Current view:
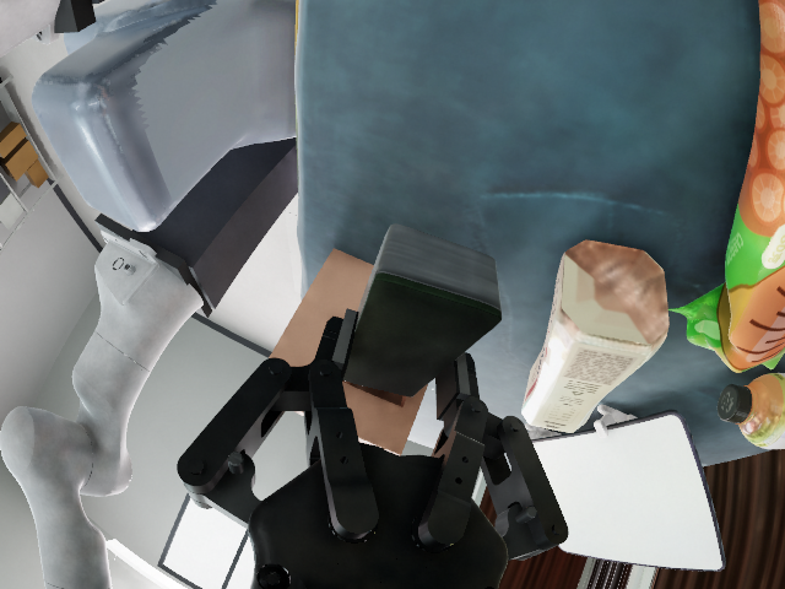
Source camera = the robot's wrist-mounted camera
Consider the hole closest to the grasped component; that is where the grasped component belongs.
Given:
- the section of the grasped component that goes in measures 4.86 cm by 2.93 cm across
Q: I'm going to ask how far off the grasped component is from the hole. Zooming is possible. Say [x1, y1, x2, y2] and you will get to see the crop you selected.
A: [260, 200, 510, 450]
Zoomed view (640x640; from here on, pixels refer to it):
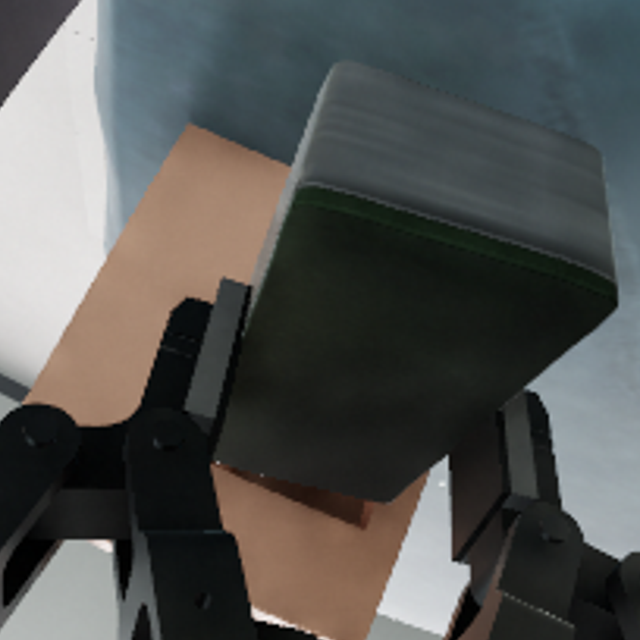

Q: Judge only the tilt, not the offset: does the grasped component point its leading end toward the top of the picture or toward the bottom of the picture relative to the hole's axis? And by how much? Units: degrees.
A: 4.6° down

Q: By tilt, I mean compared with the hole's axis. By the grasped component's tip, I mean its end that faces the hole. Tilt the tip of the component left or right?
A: Right

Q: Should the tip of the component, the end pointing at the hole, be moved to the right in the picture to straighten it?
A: Yes

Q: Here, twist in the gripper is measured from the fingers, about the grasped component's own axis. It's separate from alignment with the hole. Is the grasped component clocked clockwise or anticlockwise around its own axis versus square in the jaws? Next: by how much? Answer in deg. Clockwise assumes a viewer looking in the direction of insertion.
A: 0.8° clockwise

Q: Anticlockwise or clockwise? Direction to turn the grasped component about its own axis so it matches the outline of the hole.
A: clockwise

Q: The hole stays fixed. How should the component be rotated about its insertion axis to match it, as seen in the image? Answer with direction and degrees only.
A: clockwise 9.8 degrees
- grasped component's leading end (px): [304, 431]
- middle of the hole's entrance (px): [296, 438]
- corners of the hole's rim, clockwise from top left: [231, 346], [405, 425], [364, 532], [180, 449]
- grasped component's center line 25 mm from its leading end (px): [329, 394]
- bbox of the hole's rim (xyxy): [180, 346, 405, 532]
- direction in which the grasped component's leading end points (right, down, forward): [-0.26, 0.51, 0.82]
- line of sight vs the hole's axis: 17.3°
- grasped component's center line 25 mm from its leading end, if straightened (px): [324, 402]
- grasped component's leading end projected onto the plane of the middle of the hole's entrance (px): [299, 438]
